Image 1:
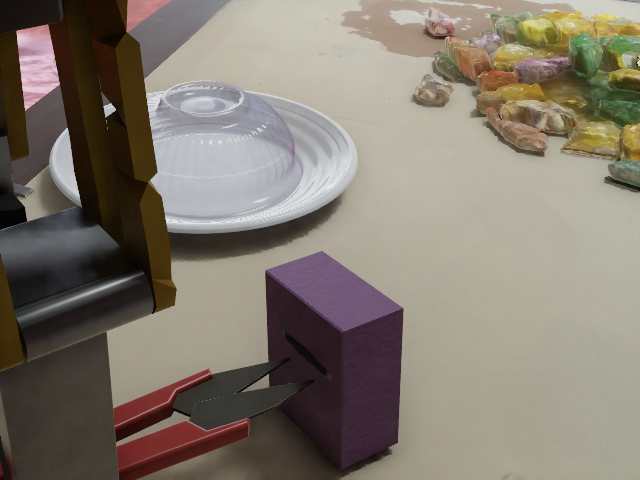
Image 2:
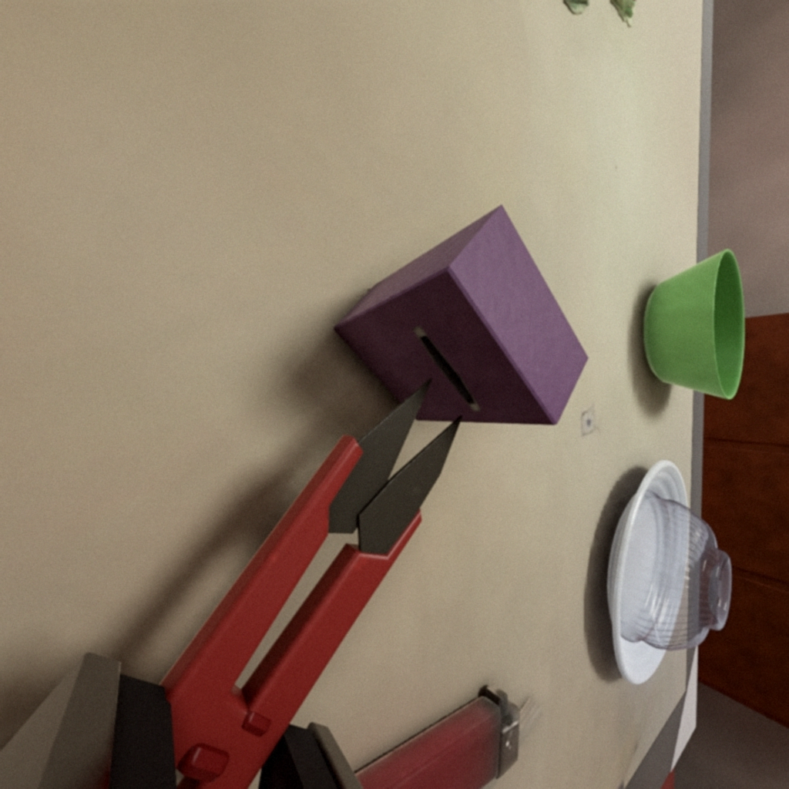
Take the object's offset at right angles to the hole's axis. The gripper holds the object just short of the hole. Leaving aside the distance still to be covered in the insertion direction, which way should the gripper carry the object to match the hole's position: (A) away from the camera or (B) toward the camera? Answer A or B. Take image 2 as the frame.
B
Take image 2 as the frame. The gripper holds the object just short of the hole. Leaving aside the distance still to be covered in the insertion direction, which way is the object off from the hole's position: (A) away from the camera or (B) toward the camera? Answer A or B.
A
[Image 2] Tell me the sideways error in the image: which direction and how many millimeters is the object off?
Right, 2.8 mm
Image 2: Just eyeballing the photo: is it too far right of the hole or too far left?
It's too far right.
